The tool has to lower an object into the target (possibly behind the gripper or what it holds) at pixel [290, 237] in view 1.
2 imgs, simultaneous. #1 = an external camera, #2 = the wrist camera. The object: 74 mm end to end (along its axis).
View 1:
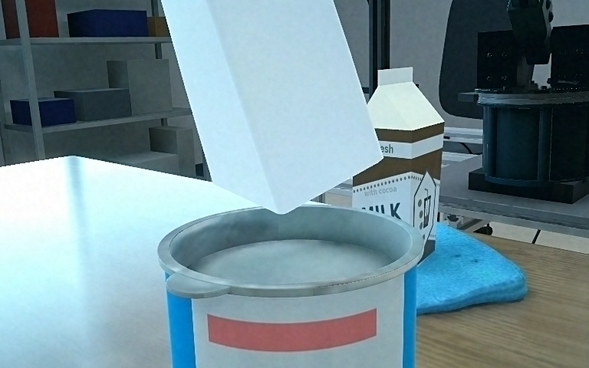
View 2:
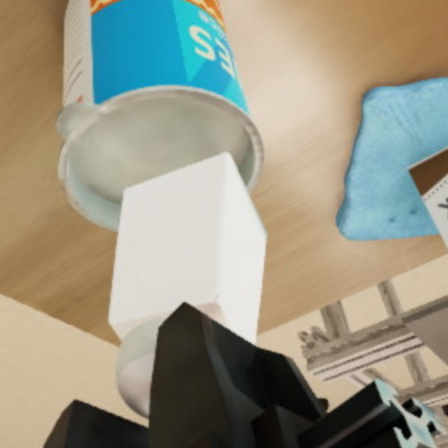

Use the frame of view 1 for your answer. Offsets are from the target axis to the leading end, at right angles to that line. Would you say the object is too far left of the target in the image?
No
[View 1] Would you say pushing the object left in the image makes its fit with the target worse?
No
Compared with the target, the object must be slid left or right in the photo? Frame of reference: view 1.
Left
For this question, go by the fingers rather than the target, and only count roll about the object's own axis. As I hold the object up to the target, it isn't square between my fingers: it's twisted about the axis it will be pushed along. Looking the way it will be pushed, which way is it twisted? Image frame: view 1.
Clockwise
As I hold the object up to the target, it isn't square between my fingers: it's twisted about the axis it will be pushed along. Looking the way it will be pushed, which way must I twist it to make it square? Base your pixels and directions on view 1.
Counterclockwise
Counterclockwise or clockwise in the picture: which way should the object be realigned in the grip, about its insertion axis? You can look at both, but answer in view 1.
counterclockwise
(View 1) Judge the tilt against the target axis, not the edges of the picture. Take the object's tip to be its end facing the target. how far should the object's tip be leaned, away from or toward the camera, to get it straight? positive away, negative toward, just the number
-13°
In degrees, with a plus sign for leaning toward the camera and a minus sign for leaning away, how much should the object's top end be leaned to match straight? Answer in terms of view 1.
-13°
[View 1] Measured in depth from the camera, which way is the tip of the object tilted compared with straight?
Away from the camera
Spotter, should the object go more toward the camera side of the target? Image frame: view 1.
Yes
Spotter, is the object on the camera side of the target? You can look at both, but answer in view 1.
No
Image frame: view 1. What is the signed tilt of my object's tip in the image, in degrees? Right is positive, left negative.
14°
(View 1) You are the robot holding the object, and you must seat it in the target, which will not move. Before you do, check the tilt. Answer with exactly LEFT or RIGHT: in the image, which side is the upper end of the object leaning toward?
LEFT
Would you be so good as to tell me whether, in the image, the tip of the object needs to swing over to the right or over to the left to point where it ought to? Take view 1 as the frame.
It needs to swing 14° over to the left.
